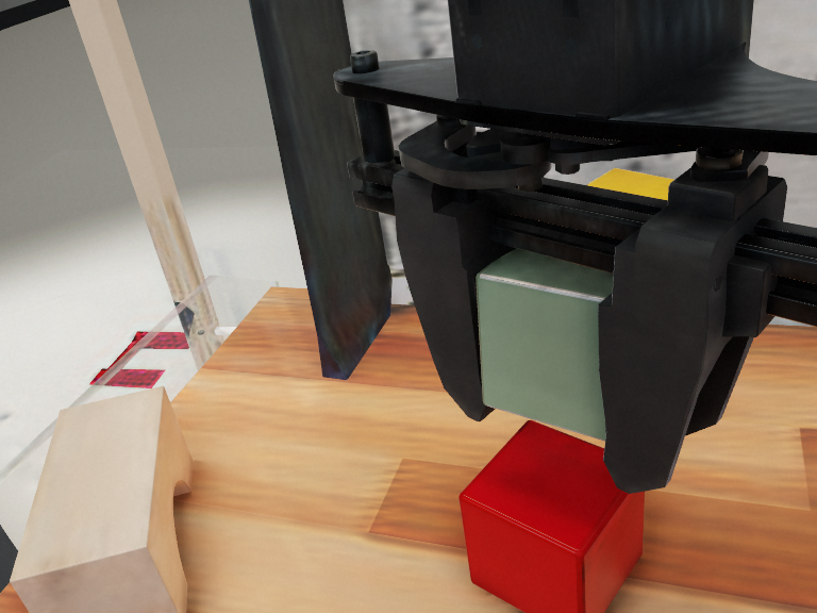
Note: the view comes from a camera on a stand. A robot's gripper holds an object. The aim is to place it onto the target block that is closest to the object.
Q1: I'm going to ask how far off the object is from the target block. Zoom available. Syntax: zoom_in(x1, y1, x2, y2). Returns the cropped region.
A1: zoom_in(320, 140, 750, 570)
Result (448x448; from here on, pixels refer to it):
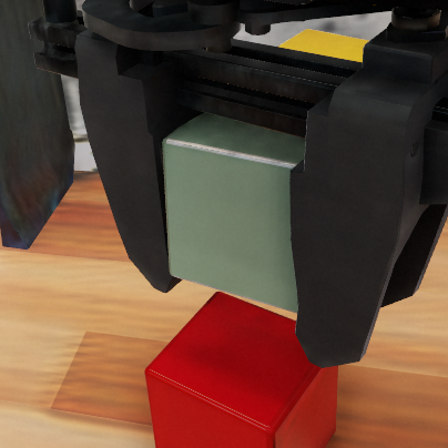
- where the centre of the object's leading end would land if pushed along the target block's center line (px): (276, 350)
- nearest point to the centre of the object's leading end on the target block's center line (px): (235, 259)
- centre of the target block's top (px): (241, 351)
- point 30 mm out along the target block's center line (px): (234, 236)

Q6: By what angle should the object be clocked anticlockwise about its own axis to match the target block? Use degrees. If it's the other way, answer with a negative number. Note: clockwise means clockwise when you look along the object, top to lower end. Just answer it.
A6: -5.4

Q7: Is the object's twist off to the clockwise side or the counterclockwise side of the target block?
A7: counterclockwise

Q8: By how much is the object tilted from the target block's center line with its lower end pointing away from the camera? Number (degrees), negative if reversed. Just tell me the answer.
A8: -5.2

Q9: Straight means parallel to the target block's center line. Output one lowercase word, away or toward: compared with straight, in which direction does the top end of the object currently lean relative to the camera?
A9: away

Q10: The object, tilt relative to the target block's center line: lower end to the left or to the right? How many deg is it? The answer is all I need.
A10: left, 2.3°

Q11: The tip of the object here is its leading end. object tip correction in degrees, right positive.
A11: 2.3
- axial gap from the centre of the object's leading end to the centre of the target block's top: 24.4 mm
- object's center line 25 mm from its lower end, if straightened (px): (270, 144)
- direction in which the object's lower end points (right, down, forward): [0.09, 0.89, 0.45]
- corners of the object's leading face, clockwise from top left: (236, 206), (375, 238), (321, 322), (168, 276)

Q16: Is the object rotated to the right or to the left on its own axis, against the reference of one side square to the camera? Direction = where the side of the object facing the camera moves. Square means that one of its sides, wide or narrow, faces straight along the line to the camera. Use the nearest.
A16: left

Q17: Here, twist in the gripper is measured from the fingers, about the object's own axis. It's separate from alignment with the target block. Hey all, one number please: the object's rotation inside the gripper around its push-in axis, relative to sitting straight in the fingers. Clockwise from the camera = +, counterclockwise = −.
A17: -9.1°
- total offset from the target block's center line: 7.1 mm
